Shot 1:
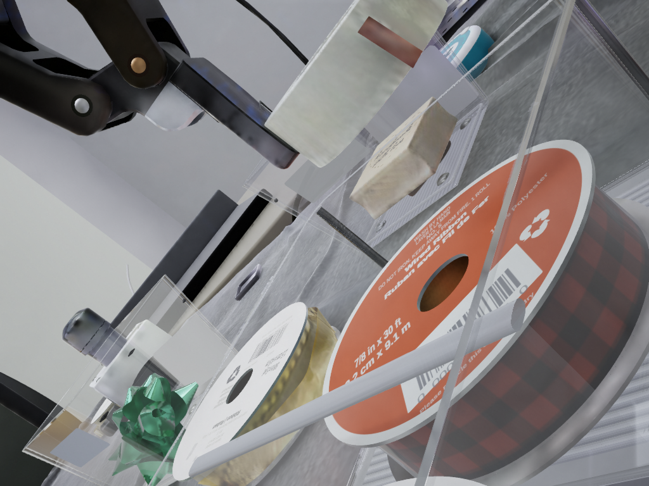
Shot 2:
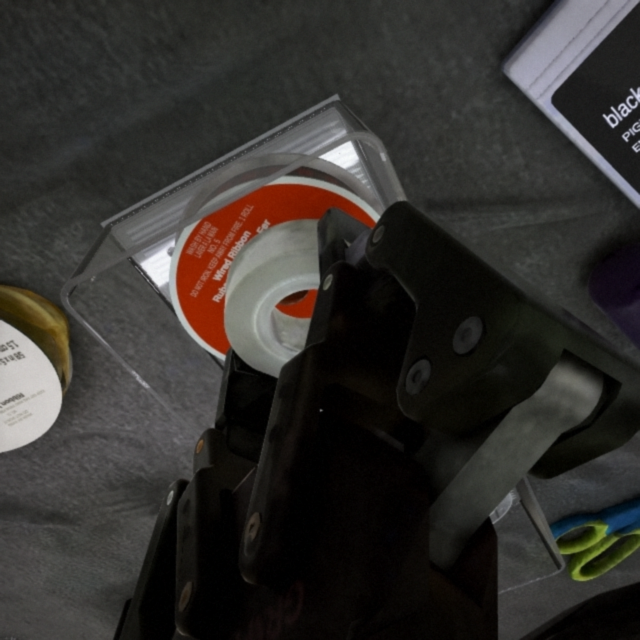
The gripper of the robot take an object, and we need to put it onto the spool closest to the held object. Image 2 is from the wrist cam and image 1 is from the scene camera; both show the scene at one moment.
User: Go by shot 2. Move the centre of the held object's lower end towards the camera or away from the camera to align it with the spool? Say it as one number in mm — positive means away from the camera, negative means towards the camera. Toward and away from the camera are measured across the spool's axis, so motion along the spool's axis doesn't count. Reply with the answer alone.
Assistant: 28

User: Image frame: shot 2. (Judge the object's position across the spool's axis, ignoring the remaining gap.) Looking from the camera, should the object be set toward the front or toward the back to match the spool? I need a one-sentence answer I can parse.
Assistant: It should be set toward the back.

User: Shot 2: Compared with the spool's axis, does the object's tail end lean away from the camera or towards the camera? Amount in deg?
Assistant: 2 degrees away

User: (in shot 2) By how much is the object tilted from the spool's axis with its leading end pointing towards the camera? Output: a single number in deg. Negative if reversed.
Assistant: 2
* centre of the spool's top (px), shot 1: (441, 281)
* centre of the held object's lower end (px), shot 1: (382, 86)
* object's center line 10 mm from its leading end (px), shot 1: (351, 61)
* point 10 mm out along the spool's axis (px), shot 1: (414, 259)
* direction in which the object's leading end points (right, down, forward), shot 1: [0.79, 0.58, 0.19]
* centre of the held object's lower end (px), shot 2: (311, 288)
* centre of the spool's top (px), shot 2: (287, 286)
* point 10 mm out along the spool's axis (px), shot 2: (289, 300)
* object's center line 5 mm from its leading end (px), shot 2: (312, 297)
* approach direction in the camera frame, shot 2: [-0.12, -0.60, 0.79]
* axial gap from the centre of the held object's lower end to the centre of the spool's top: 46 mm
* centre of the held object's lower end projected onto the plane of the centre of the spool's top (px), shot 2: (299, 226)
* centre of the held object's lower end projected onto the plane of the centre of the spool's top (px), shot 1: (506, 196)
